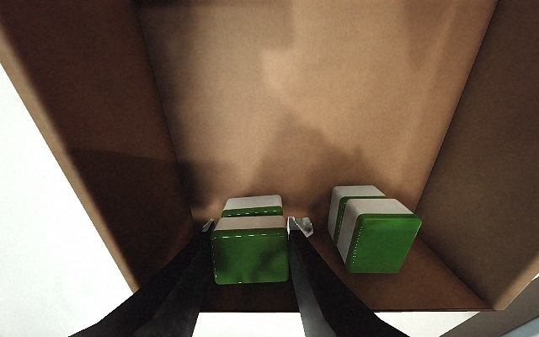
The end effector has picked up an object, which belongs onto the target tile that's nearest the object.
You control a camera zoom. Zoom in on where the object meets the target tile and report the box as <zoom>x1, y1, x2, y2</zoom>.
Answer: <zoom>210, 190, 320, 300</zoom>
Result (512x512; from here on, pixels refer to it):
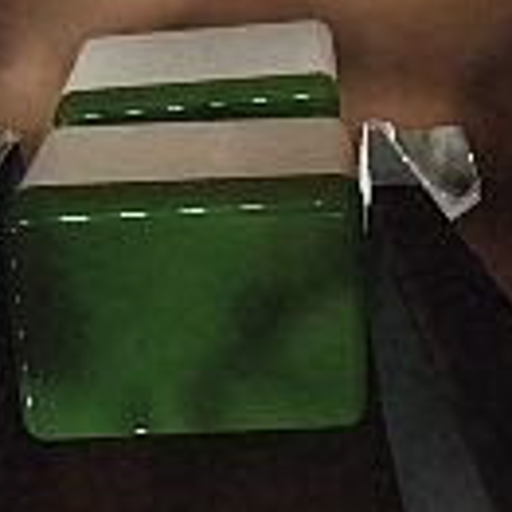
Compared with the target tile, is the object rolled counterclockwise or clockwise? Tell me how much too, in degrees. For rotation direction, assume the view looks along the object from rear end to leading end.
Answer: 3° clockwise
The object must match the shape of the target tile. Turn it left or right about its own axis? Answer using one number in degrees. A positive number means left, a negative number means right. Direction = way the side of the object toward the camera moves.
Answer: 3
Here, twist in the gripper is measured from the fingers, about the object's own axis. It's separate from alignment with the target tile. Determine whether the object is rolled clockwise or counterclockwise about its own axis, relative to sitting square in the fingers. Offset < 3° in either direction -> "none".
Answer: none
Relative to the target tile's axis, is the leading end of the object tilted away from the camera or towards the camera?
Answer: Away
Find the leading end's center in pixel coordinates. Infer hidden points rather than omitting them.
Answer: [202, 217]
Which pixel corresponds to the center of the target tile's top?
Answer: [205, 189]
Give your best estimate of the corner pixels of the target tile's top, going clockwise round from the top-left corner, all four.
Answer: [47, 114], [338, 94], [349, 257], [88, 272]
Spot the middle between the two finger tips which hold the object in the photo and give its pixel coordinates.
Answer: [196, 177]
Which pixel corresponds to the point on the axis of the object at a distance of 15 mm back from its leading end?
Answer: [193, 288]
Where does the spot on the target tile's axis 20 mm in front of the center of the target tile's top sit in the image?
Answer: [191, 303]
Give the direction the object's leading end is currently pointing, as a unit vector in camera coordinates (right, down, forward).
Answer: [-0.02, -0.20, 0.98]
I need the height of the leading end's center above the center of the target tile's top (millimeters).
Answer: 5.7
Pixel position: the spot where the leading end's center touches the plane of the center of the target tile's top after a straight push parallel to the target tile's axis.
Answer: [205, 188]
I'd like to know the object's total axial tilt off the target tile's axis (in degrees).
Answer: 12
